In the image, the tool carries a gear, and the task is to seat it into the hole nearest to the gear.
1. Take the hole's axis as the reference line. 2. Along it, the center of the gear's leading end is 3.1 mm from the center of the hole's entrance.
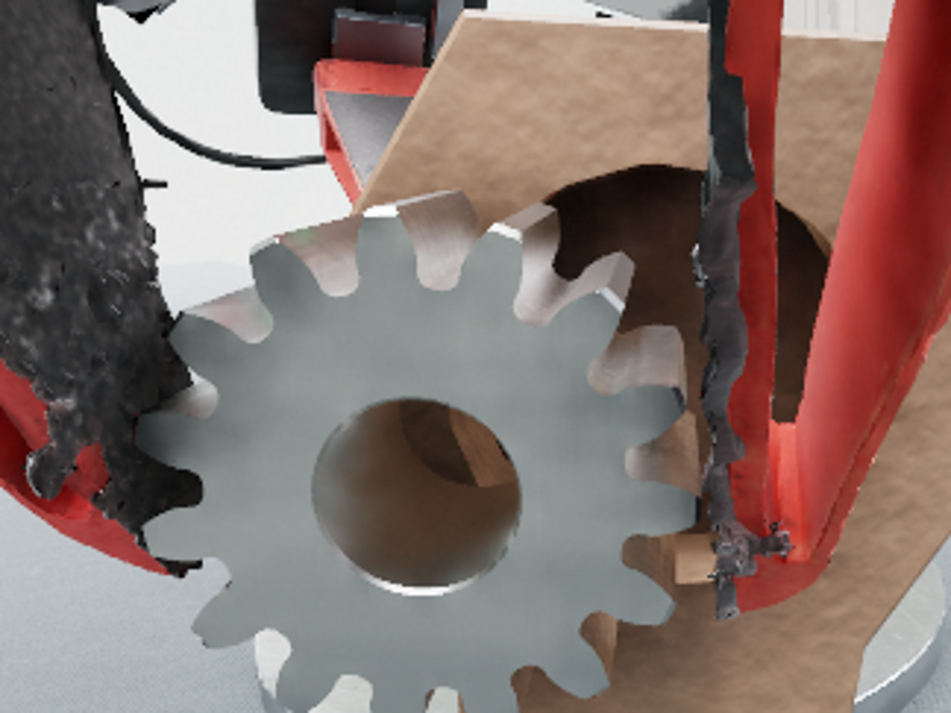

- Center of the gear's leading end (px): (477, 412)
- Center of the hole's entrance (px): (662, 386)
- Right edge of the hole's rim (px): (877, 385)
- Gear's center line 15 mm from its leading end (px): (446, 457)
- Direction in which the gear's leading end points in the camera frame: [-0.01, -0.27, 0.96]
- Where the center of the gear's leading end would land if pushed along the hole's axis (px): (482, 405)
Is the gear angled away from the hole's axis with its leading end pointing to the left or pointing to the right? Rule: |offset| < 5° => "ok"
ok
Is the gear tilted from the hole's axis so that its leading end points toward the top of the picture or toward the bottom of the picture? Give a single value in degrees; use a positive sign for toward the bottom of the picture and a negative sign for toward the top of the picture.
0
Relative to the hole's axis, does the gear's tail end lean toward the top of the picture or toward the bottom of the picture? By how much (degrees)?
0°
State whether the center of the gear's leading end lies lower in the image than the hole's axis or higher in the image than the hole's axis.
Lower
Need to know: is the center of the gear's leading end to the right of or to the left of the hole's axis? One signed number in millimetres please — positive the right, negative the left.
-18.1
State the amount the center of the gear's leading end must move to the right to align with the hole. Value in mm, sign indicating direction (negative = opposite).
+18.1
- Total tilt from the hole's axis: 0°
